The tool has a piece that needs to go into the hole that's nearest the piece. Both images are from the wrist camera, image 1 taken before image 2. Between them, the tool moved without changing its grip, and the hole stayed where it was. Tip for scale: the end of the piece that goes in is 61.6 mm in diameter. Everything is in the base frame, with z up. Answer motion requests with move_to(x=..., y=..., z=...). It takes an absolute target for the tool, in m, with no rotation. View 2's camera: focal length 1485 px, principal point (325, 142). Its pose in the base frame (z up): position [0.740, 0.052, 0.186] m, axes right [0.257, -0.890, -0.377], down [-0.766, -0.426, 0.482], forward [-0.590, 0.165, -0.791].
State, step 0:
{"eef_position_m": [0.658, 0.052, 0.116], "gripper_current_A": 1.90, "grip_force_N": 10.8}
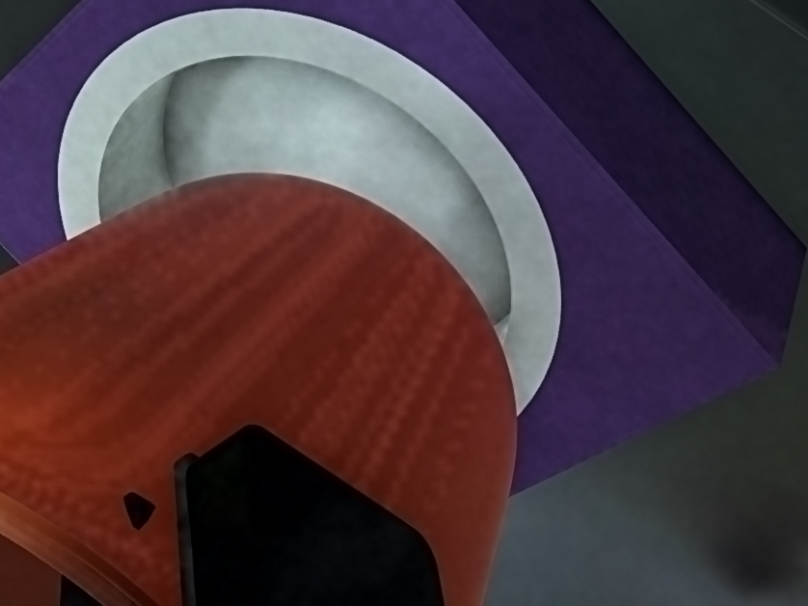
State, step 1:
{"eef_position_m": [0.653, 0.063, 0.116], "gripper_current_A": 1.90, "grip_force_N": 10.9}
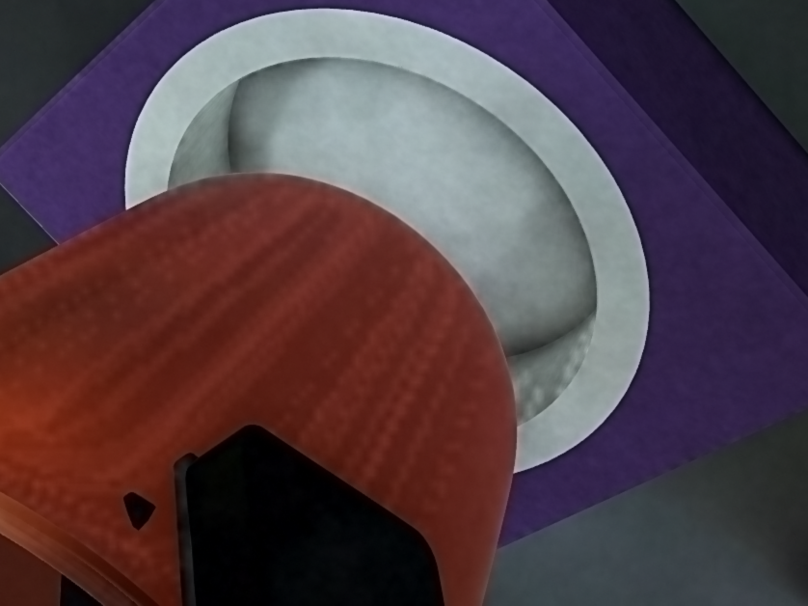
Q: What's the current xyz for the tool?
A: [0.653, 0.063, 0.116]

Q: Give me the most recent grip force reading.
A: 10.9 N

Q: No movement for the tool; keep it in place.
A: move_to(x=0.653, y=0.063, z=0.116)

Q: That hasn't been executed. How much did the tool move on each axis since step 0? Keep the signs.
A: [-0.005, 0.011, 0.000]
